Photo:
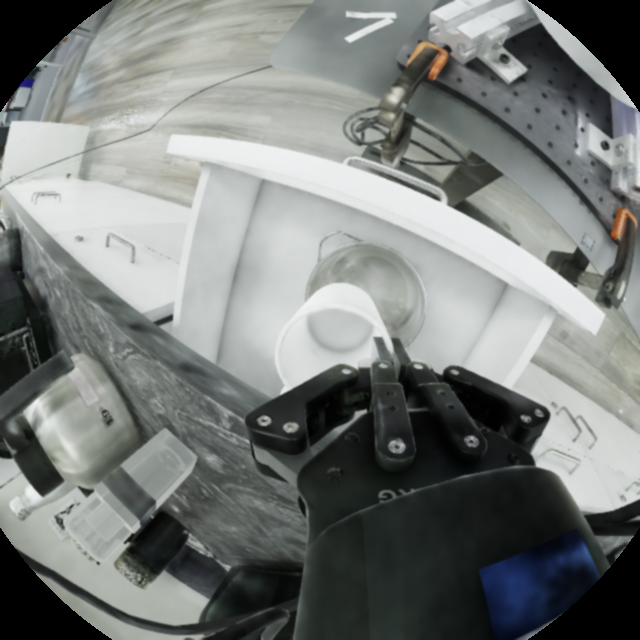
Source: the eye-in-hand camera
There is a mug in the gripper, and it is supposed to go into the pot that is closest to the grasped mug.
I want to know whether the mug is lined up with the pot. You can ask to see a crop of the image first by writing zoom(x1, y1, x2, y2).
zoom(240, 150, 500, 410)
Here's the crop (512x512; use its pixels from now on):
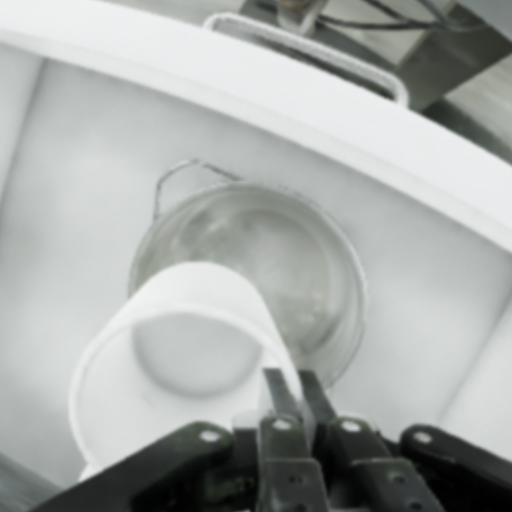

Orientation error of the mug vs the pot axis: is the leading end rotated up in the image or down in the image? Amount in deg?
0°

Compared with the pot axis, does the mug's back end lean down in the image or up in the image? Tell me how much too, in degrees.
0°

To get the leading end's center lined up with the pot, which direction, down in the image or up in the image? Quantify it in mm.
6.8 mm up

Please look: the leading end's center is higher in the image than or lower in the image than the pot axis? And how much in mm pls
6.8 mm lower

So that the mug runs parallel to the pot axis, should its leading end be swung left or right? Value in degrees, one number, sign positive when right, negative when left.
10
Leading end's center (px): (198, 332)
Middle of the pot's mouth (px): (244, 305)
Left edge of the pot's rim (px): (134, 296)
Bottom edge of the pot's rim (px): (237, 409)
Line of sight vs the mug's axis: 18°
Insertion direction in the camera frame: [0.30, -0.30, 0.91]
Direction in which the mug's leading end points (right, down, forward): [0.12, -0.32, 0.94]

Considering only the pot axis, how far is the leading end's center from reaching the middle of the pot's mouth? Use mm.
Hard to tell at this size: roughly 10 to 37 mm. A closer look would settle it.
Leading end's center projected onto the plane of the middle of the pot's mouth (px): (211, 315)
